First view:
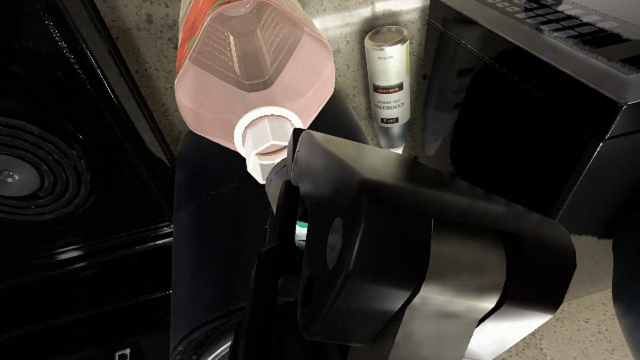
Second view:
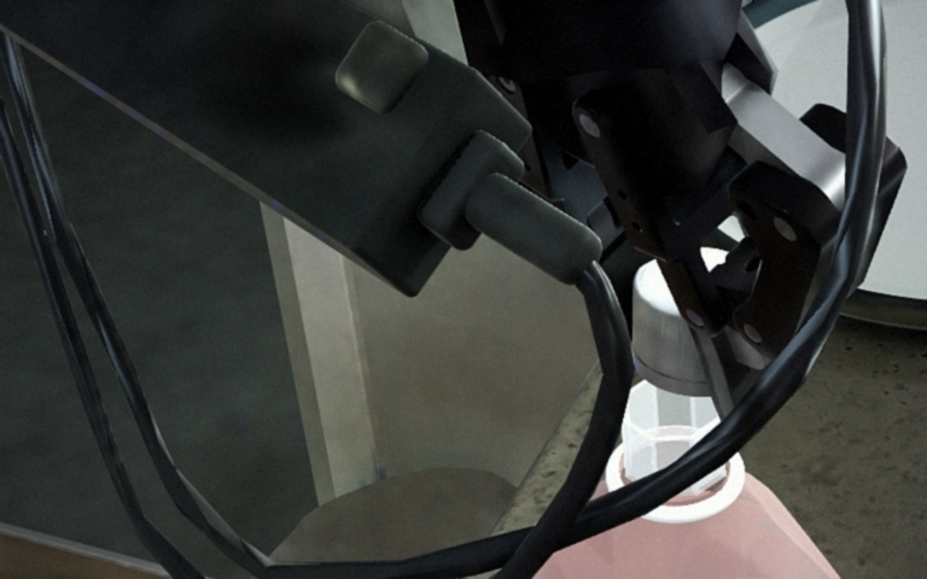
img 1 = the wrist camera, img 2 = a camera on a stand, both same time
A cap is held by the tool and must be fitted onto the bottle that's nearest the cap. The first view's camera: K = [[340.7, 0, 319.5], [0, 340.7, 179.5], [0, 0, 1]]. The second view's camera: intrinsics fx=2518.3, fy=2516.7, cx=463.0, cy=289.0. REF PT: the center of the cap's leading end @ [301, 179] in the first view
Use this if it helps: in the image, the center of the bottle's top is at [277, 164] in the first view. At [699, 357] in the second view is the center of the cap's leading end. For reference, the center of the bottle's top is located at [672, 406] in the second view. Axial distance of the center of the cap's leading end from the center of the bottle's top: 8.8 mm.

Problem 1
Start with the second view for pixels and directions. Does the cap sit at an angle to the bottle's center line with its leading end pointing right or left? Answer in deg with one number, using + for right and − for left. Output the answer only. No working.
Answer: -4
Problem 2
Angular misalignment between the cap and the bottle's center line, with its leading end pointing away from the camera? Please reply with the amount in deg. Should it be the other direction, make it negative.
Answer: -4
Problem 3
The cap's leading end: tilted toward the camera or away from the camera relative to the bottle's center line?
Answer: Toward
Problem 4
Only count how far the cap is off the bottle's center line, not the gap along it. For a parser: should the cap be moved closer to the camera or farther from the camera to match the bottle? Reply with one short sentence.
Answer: It should be moved closer to the camera.
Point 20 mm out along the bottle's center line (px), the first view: [285, 196]
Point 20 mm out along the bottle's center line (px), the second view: [667, 338]
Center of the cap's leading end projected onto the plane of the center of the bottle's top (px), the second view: [701, 386]
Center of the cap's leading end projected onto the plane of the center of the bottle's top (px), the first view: [297, 166]
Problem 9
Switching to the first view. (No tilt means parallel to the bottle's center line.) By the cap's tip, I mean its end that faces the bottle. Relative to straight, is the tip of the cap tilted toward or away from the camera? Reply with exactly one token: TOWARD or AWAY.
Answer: TOWARD
